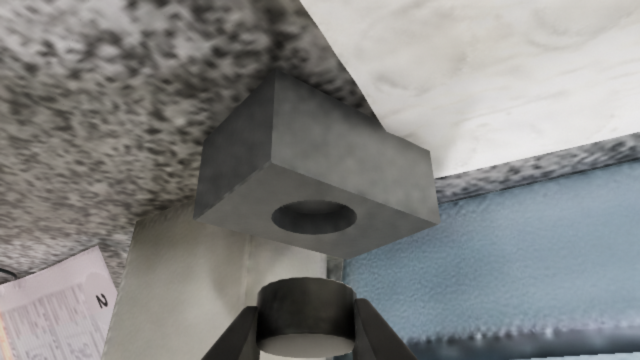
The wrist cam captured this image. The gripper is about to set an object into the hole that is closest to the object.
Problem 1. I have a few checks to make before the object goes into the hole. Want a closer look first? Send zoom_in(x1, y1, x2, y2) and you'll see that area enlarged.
zoom_in(100, 30, 430, 360)
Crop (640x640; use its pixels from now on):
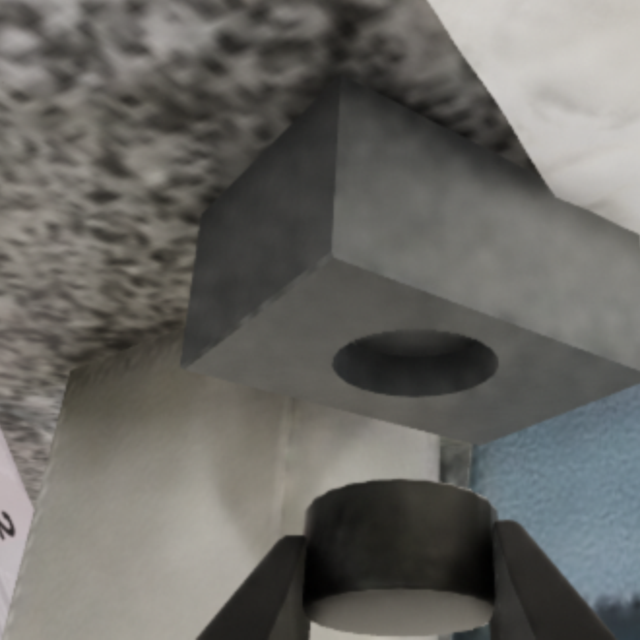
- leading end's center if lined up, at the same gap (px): [416, 541]
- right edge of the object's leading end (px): [498, 513]

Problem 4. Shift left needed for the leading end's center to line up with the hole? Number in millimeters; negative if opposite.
-2.0

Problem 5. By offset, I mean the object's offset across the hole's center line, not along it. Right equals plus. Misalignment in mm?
-2.0 mm
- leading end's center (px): [401, 513]
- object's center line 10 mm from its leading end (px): [400, 590]
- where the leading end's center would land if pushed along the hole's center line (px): [402, 320]
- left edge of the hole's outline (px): [332, 366]

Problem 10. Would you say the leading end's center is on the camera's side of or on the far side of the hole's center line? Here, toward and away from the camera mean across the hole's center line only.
camera's side

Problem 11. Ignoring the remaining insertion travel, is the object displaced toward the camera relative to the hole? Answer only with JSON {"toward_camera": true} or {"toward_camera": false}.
{"toward_camera": true}
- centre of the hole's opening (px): [415, 366]
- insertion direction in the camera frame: [-0.01, -0.88, 0.48]

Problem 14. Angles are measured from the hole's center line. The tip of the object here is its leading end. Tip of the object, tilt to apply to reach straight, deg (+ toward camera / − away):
5°
